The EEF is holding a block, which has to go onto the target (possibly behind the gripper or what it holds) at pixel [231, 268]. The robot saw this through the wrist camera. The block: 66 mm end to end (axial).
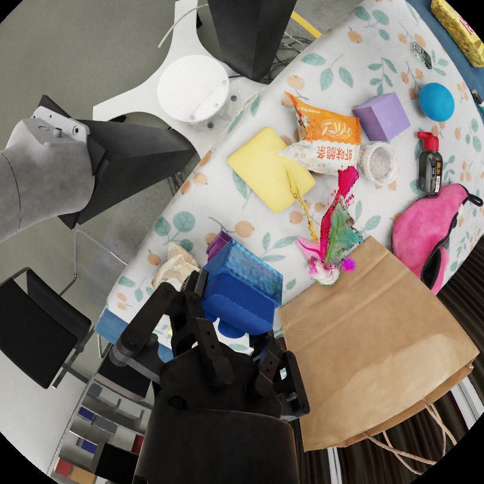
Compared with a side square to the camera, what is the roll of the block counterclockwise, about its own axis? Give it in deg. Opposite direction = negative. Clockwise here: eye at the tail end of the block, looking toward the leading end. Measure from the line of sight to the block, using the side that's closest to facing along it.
-28

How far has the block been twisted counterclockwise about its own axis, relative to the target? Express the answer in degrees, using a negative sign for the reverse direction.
1

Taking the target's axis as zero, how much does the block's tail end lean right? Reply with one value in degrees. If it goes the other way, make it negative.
-8

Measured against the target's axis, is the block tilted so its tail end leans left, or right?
left

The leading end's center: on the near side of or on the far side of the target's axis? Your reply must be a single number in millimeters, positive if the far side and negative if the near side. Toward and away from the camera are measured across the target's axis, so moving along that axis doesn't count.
-16

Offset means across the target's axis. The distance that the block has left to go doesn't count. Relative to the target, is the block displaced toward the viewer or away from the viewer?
Toward the viewer

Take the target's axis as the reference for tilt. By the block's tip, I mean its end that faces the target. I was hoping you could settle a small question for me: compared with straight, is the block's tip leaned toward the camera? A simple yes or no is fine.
Yes

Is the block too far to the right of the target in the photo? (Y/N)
Y

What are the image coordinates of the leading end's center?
(238, 274)

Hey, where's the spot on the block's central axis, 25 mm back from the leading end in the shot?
(233, 293)

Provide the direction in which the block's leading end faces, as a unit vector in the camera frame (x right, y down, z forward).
[0.20, -0.55, 0.81]

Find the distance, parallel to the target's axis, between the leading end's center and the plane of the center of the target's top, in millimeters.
34 mm

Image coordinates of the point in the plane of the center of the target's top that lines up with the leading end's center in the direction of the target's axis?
(239, 257)

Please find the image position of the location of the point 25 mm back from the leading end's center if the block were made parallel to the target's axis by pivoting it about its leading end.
(238, 289)
